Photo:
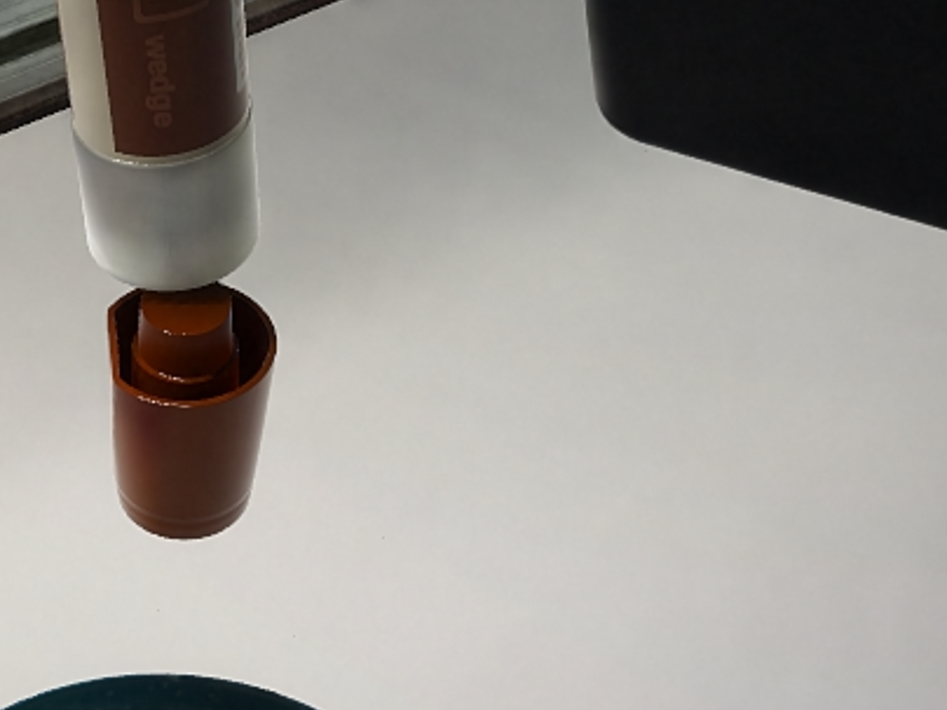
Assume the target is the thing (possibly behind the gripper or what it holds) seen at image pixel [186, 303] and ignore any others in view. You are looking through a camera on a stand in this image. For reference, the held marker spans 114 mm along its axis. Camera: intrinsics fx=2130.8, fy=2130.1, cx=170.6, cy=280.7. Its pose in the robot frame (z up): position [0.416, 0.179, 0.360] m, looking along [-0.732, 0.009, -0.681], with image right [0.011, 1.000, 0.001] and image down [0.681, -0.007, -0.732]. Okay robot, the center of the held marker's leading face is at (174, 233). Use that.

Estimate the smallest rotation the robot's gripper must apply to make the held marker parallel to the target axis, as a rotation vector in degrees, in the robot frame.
[-5, 0, 0]
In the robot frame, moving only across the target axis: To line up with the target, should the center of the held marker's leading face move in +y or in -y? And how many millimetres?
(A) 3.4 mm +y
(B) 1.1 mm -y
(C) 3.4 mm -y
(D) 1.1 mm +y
D
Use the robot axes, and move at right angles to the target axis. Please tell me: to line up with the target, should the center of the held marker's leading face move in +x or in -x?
+x
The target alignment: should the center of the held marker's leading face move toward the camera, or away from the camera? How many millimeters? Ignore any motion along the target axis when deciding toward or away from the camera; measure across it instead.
9.0 mm toward
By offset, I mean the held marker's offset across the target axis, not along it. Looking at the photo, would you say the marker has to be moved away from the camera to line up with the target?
No
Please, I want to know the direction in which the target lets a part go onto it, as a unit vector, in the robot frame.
[0.00, 0.00, -1.00]
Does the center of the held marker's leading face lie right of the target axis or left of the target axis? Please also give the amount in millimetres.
1.3 mm left
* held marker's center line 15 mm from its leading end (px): (162, 119)
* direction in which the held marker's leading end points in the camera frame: [0.08, 0.73, 0.68]
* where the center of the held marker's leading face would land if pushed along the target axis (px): (174, 243)
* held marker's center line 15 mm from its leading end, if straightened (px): (174, 118)
